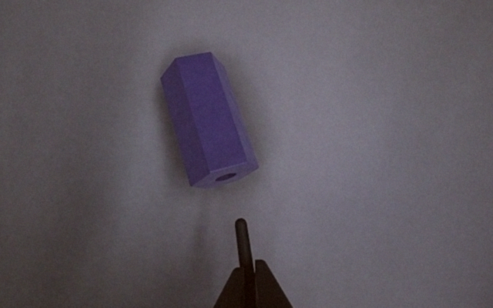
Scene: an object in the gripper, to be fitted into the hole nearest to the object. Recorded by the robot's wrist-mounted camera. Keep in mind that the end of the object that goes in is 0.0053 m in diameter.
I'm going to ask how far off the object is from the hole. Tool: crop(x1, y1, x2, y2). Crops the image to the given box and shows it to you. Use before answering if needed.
crop(160, 148, 320, 308)
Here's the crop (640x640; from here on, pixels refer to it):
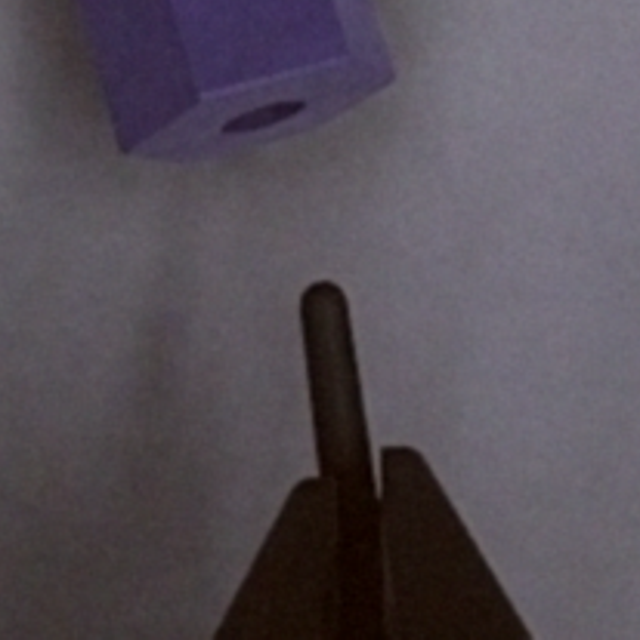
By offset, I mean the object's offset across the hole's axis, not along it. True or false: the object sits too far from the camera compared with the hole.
False
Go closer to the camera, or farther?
Farther.
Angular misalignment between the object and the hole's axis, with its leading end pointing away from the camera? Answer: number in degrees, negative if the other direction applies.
-22
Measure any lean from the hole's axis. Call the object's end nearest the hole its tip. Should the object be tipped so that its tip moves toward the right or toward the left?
Its tip should move toward the left.
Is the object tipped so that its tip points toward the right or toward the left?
Its tip points toward the right.
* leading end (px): [320, 282]
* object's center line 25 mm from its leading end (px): [359, 566]
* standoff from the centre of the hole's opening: 0.017 m
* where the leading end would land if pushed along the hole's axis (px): [261, 97]
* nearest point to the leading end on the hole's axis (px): [318, 291]
